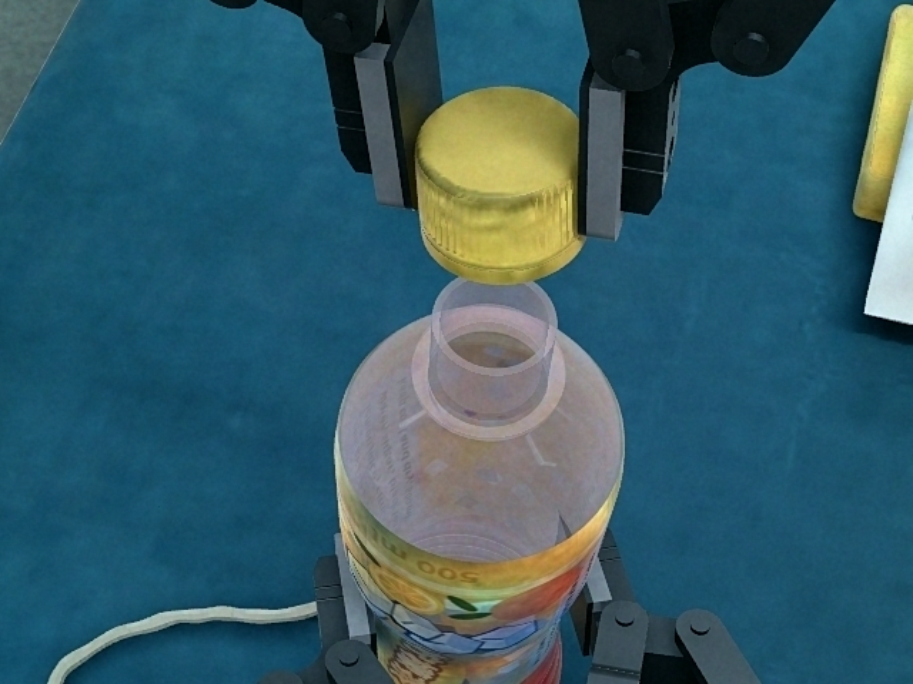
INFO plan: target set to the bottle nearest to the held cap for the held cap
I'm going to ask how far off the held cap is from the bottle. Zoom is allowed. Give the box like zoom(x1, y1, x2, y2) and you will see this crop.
zoom(340, 90, 710, 460)
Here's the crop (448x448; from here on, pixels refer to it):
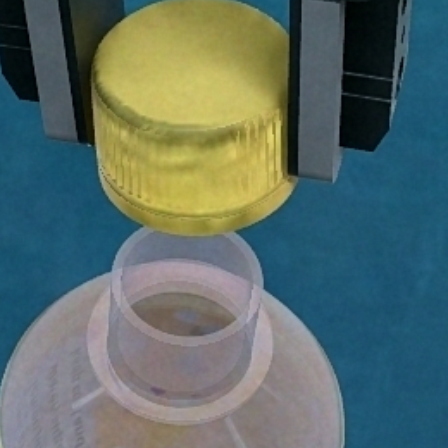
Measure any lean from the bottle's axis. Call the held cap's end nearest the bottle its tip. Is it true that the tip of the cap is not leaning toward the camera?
No
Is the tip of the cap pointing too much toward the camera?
Yes
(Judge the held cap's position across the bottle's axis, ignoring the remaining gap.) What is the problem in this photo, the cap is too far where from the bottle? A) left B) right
A
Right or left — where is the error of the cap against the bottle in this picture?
Left
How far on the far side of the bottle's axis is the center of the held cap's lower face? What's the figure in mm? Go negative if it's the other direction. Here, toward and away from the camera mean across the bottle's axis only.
0
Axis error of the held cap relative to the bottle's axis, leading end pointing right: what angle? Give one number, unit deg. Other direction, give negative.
7.6
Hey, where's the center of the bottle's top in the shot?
[187, 279]
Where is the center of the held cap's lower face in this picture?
[199, 160]
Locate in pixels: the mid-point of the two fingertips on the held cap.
[203, 88]
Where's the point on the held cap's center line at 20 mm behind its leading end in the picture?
[194, 61]
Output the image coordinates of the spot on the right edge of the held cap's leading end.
[301, 164]
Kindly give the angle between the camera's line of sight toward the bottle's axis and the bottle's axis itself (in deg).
31.9°
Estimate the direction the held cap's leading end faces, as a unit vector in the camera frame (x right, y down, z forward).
[0.06, 0.64, 0.76]
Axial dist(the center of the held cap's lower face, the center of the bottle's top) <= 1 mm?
No
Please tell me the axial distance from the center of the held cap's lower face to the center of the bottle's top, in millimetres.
34 mm
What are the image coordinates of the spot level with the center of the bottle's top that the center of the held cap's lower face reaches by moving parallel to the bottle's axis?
[183, 278]
